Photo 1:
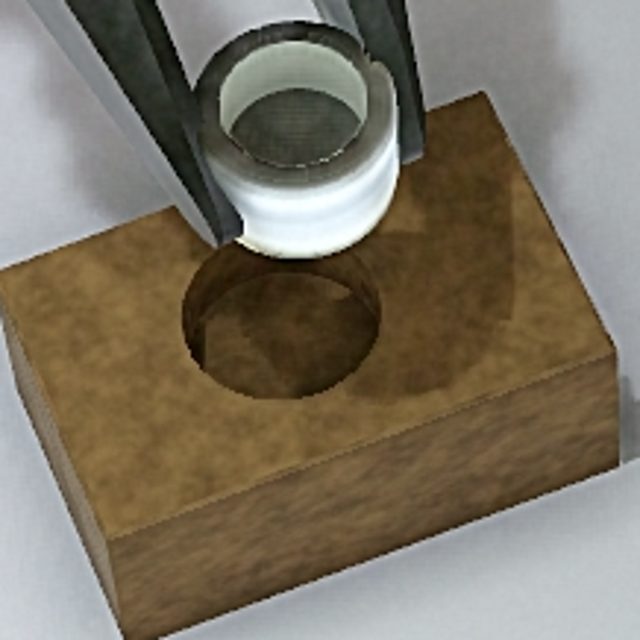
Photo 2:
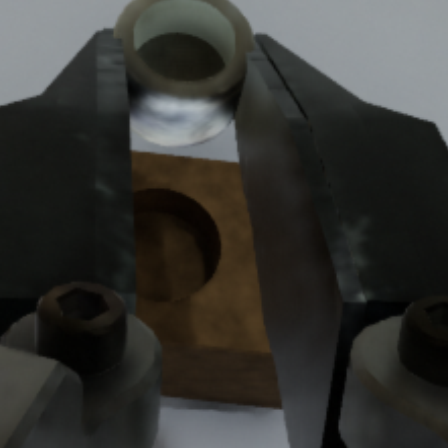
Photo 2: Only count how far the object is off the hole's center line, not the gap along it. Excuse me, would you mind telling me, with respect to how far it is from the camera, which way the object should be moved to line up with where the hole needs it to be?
Nearer the camera
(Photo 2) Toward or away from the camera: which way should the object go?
Toward the camera
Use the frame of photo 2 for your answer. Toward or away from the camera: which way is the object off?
Away from the camera
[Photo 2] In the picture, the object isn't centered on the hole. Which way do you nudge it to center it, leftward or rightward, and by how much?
Rightward, 1.9 mm
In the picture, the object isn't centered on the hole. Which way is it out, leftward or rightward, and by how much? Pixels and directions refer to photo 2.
Leftward, 1.9 mm
